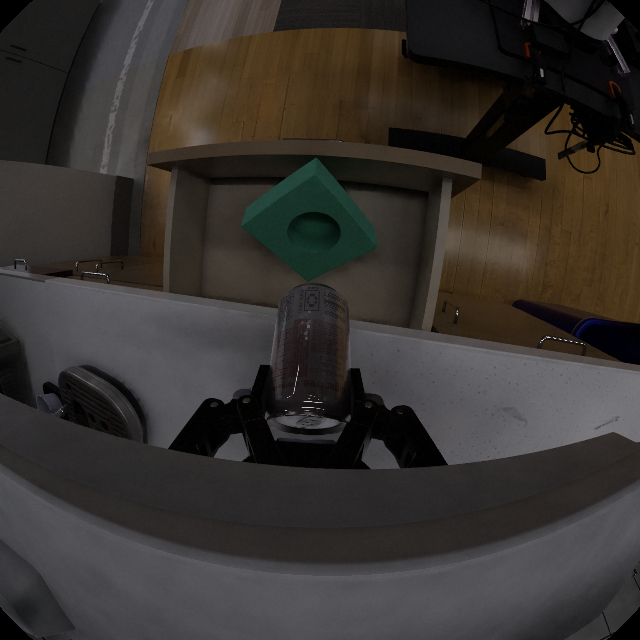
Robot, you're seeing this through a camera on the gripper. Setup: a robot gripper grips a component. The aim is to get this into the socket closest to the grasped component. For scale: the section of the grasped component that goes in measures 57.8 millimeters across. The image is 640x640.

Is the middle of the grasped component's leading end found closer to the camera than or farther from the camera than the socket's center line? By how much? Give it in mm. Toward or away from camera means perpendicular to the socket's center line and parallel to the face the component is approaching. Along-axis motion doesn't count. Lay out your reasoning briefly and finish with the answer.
Leading end at (314, 301), socket at (313, 233)
Gap along the axis ≈ 106.1 mm
Pushed straight in, it lands at (317, 222)
Its miss has a component of 10.7 px closer to the camera
Scale that way ≈ 0.71 px/mm
Offset = 10.7 / 0.71 = 15.1 mm
Answer: closer, 15.1 mm
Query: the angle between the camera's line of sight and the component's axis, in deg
52°
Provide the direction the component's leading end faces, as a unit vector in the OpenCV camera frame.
[0.03, -0.82, 0.57]
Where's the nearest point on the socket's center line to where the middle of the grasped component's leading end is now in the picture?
(310, 311)
